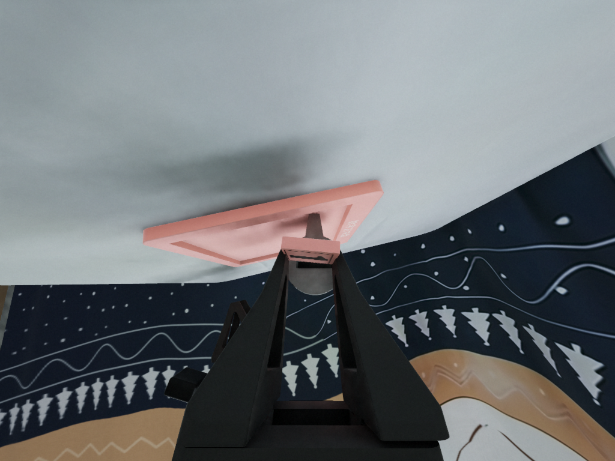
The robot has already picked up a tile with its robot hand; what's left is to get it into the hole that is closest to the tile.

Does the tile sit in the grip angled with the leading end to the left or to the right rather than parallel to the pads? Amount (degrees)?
0°
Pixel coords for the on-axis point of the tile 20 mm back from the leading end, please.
[310, 249]
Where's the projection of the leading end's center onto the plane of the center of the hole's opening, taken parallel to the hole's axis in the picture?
[311, 263]
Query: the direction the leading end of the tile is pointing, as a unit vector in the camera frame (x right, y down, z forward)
[0.01, 0.35, 0.94]
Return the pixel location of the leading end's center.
[310, 257]
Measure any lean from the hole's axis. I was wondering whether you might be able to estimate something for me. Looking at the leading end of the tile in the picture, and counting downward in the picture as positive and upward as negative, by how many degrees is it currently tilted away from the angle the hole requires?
+4°
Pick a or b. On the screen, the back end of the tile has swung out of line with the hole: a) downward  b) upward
b
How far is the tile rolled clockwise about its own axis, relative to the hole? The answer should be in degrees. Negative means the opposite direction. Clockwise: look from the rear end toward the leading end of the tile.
5
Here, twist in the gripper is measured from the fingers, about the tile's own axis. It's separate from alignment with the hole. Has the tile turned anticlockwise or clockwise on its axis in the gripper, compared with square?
clockwise
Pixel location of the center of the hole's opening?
[314, 263]
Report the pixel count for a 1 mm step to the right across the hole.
1.2
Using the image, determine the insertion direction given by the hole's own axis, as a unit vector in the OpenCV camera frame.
[0.03, 0.29, 0.96]
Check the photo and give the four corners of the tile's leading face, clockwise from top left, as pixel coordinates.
[288, 250], [333, 254], [333, 264], [287, 260]
